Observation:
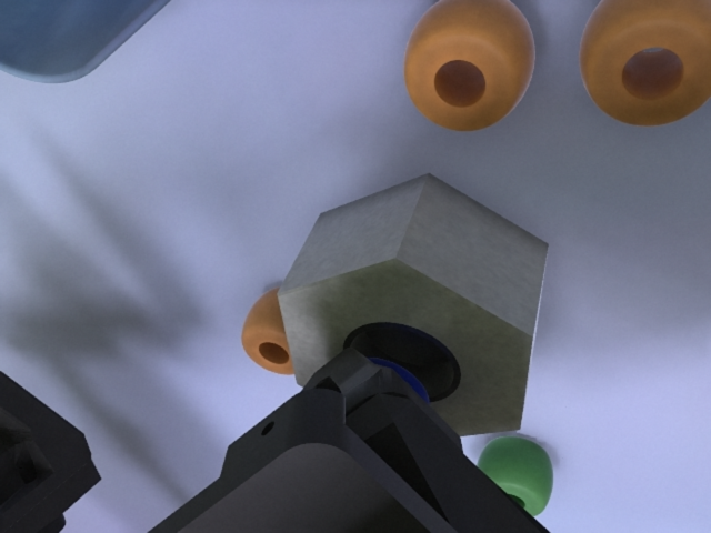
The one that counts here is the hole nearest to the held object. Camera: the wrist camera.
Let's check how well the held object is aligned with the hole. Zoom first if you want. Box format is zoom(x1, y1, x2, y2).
zoom(280, 280, 510, 510)
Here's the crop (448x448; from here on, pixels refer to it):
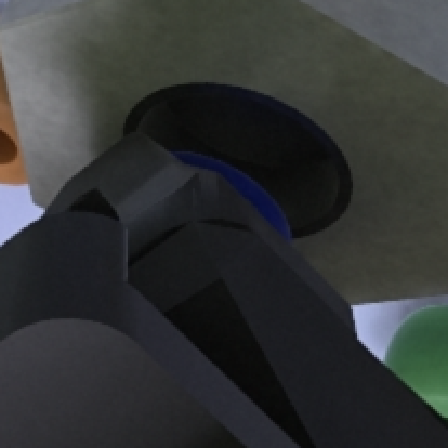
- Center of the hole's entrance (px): (235, 165)
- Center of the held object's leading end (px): (216, 203)
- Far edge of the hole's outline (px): (215, 222)
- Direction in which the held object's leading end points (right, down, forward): [0.45, -0.65, 0.61]
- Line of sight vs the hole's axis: 53°
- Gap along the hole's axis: 2.0 mm
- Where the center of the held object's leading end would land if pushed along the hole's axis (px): (219, 193)
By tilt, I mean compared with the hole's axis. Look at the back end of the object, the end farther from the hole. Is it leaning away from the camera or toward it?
Away
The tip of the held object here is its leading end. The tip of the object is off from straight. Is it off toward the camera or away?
toward
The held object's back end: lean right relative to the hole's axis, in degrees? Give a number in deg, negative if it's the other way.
-9
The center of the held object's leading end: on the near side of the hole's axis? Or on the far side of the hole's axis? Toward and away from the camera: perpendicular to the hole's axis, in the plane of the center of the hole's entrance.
Far side
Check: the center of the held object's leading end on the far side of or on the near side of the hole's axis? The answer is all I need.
Far side
